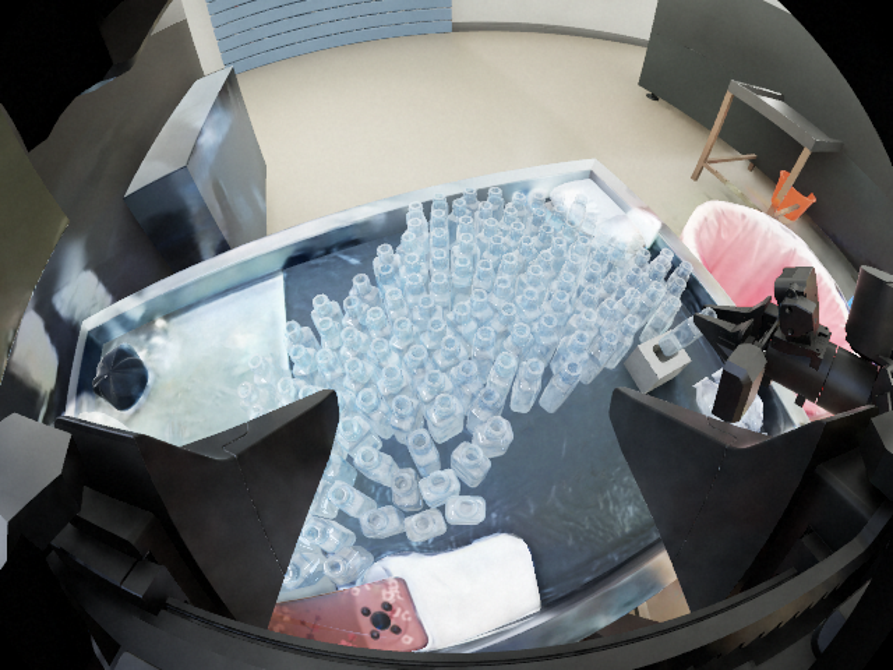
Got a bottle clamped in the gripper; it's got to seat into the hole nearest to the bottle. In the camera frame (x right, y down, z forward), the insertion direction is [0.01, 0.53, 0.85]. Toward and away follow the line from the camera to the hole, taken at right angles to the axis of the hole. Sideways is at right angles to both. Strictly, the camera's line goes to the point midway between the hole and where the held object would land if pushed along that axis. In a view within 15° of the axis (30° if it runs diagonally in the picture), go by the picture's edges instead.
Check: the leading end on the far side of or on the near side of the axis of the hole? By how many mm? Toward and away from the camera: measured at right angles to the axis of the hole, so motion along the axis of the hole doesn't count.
Can't tell exactly from this view: somewhere between 1.0 mm to the far side and 11.0 mm to the far side. A closer look or another angle would help.
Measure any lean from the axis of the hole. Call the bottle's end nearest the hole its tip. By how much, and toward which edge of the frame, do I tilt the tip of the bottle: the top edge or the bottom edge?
9.4° toward the bottom edge
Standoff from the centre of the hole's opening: 5.2 mm
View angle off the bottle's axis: 44.1°
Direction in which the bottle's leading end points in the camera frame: [-0.07, 0.41, 0.91]
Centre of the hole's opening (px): (665, 350)
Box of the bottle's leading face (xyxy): [658, 334, 680, 356]
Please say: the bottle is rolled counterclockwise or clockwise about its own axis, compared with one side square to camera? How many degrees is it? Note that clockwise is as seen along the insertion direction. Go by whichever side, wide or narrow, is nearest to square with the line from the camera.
4.9° clockwise
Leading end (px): (669, 345)
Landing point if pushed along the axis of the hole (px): (667, 347)
